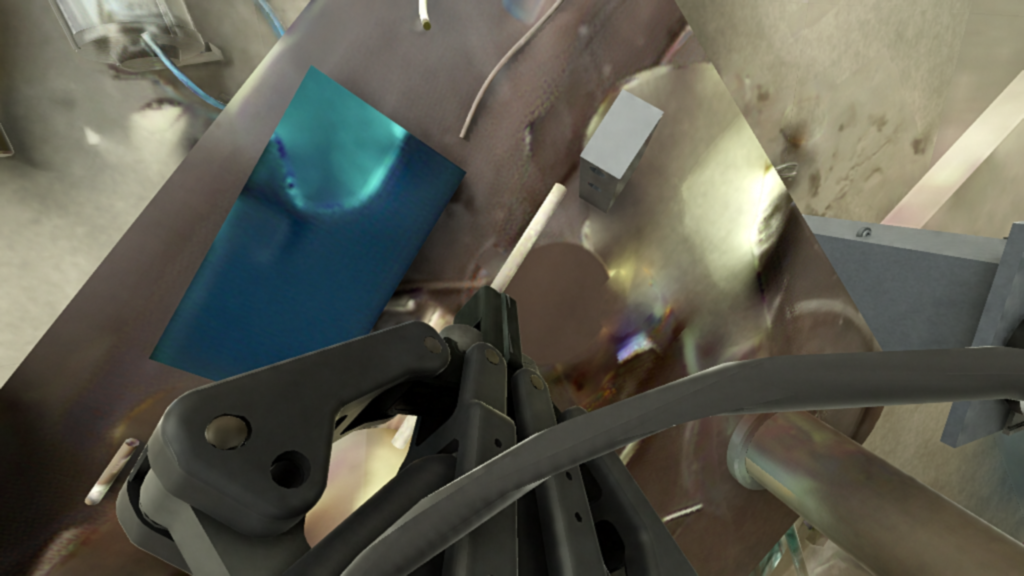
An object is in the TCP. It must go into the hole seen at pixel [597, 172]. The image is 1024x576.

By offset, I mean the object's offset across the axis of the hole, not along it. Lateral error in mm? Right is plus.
-9 mm
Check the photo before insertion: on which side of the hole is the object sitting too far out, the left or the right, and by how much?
The left, 9 mm
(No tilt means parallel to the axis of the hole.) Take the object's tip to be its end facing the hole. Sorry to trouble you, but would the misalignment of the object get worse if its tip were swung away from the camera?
Yes
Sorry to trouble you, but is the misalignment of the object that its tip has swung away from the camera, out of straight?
Yes
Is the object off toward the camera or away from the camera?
toward the camera
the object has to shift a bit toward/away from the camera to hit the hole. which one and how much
away, 5 mm
